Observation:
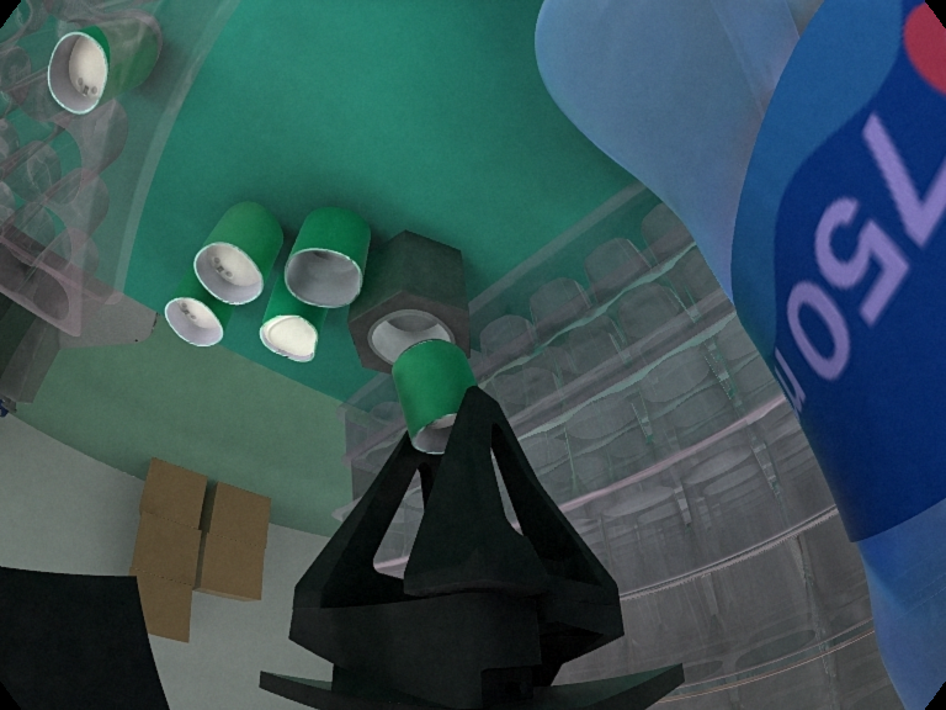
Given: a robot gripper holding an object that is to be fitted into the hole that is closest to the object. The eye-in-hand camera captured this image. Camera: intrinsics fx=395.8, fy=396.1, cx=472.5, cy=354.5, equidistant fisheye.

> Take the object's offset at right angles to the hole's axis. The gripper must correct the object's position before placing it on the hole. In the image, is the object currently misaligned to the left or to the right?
To the right
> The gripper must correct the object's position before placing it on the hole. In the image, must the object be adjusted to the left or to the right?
To the left
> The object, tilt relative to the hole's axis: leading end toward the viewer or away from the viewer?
Toward
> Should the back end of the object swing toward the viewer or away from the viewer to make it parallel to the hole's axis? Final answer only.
Toward
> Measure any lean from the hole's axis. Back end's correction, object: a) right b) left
b
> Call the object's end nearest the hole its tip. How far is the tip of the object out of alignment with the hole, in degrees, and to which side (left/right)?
14 degrees, left
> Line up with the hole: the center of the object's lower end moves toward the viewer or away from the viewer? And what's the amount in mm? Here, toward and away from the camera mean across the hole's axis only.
Toward, 1.0 mm
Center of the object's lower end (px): (427, 357)
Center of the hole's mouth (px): (411, 342)
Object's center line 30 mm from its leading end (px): (449, 421)
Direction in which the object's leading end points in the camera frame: [-0.33, -0.76, 0.56]
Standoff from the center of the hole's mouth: 7.7 mm
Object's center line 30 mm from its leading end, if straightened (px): (429, 422)
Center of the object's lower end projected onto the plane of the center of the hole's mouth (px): (426, 343)
